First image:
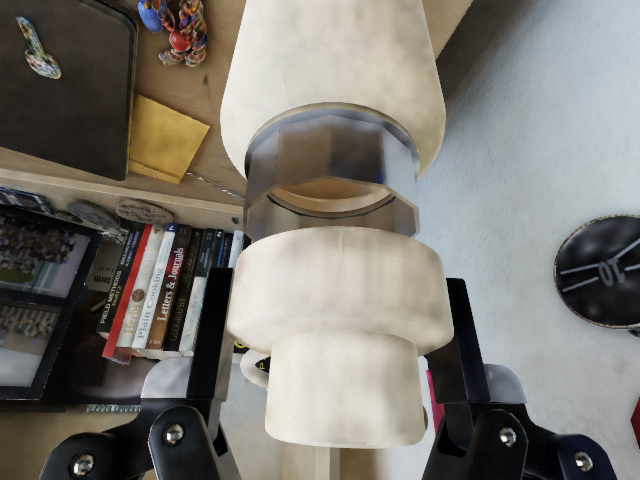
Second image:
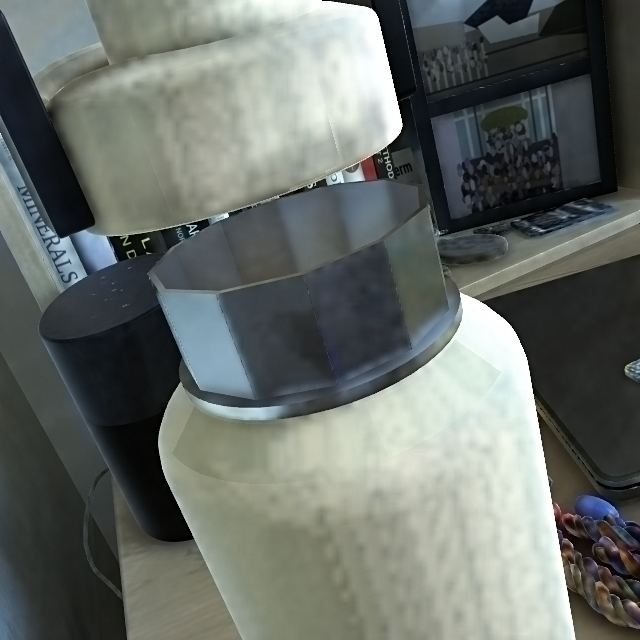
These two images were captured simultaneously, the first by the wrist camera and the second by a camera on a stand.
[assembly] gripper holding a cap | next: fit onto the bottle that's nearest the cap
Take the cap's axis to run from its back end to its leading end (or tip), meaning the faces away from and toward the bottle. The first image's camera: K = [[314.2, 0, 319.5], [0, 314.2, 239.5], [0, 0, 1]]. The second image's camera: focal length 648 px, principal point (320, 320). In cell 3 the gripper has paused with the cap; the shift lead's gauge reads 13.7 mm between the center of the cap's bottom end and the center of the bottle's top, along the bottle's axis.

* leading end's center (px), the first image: (338, 272)
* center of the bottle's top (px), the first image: (329, 231)
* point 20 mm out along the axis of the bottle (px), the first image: (329, 284)
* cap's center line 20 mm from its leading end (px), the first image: (337, 330)
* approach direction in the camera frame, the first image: [0.02, -0.89, 0.46]
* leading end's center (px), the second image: (243, 174)
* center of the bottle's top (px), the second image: (286, 229)
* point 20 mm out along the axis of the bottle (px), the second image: (258, 139)
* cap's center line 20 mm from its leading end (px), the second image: (212, 79)
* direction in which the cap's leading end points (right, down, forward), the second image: [0.28, 0.88, 0.39]
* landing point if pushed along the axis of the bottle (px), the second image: (263, 232)
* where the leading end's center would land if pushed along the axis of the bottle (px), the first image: (337, 238)

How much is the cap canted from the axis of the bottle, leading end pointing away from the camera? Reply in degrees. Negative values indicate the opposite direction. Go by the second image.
-1

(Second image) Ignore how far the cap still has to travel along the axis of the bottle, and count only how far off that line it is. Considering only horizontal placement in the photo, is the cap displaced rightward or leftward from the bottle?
It's displaced leftward.

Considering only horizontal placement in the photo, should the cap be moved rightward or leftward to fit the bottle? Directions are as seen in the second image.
It should be moved rightward.

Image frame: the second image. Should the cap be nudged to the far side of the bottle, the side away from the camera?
No

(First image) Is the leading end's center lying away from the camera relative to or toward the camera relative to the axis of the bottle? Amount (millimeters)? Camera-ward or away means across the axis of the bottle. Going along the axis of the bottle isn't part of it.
5.3 mm away

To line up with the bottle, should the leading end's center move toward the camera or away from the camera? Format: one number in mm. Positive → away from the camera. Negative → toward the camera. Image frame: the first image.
-5.3
